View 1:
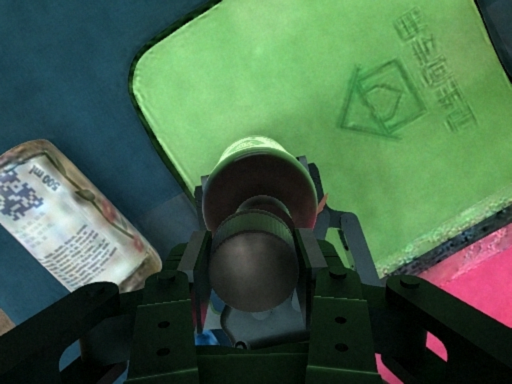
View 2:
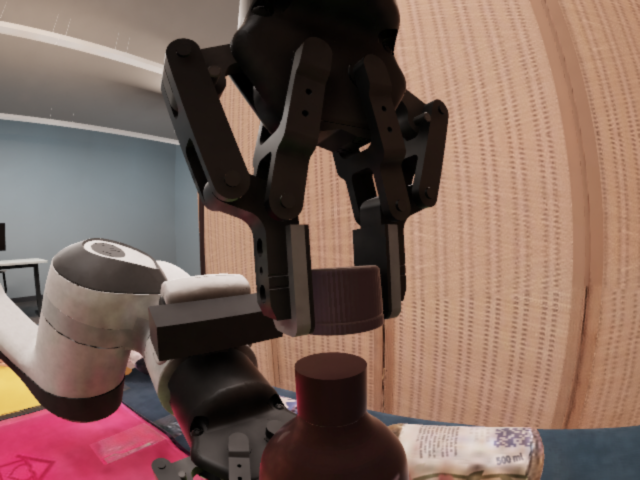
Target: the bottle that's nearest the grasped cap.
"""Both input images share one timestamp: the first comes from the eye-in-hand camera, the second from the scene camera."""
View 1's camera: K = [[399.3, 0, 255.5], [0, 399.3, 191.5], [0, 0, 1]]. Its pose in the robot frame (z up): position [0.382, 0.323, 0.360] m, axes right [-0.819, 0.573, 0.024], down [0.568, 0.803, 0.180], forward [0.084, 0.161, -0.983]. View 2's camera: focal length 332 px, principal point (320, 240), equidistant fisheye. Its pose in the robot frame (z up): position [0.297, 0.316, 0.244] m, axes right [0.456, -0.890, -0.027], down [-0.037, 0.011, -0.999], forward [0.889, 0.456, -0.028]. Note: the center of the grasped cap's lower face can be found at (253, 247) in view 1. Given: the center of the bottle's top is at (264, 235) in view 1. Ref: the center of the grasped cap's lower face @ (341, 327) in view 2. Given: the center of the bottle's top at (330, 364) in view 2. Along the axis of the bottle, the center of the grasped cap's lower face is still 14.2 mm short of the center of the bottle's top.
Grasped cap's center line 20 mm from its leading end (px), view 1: (253, 270)
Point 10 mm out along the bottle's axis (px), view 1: (265, 242)
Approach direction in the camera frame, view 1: [-0.02, -0.18, 0.98]
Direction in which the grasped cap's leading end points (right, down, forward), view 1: [-0.01, -0.28, 0.96]
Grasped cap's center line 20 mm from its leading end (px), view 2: (337, 275)
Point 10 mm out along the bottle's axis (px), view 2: (330, 340)
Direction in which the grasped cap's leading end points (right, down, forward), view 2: [0.07, 1.00, -0.07]
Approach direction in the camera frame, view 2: [0.03, 1.00, 0.03]
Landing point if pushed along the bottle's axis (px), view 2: (341, 361)
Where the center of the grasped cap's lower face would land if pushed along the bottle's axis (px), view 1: (252, 236)

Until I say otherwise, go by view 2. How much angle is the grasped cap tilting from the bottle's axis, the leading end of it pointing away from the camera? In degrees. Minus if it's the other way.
-5

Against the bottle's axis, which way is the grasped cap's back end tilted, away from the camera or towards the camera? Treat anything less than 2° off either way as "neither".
Away

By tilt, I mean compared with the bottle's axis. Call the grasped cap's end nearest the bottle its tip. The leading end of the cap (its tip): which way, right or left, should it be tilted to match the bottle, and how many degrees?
Left, 3°

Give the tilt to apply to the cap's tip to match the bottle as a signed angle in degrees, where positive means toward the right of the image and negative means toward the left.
-3°

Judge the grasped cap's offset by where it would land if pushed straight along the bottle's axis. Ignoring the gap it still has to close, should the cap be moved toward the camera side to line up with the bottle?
Yes

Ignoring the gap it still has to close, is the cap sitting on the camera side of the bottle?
No

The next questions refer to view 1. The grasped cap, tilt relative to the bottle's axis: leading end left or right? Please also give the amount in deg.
Right, 1°

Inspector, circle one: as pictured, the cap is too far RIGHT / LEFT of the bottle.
Left

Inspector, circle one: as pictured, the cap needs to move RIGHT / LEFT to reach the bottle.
Right
